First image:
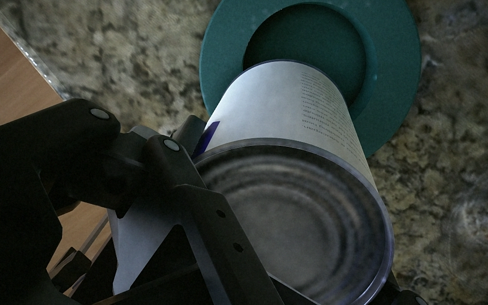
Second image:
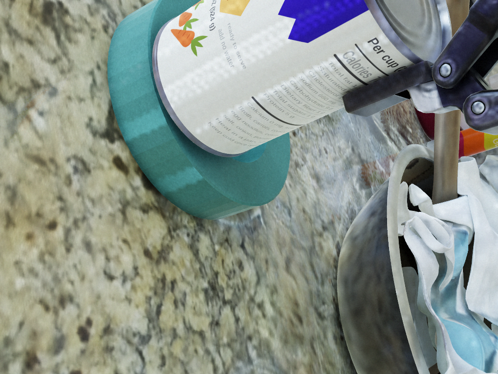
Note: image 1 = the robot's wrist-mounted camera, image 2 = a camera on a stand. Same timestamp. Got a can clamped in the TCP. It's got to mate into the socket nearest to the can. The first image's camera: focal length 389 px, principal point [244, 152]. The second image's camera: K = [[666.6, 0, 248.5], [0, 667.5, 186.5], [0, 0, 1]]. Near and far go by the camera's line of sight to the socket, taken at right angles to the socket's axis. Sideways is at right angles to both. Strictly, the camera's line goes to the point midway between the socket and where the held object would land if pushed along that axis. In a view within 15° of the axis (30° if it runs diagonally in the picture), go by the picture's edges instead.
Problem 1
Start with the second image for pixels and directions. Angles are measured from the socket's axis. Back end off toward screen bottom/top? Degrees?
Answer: Toward screen top, 3°

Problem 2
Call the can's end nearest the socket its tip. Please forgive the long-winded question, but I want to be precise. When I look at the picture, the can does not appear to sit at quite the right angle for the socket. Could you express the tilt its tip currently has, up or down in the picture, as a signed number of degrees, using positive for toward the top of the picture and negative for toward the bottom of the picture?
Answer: -3°

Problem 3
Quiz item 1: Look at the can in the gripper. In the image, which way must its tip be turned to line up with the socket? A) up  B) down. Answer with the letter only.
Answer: A

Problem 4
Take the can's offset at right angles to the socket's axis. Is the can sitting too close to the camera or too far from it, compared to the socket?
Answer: Too close

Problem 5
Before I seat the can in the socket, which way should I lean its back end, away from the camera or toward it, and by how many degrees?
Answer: Away from the camera, by 7 degrees.

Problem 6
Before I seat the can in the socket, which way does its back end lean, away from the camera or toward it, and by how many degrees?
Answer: Toward the camera, by 7 degrees.

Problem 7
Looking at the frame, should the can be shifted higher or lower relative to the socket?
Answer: Lower
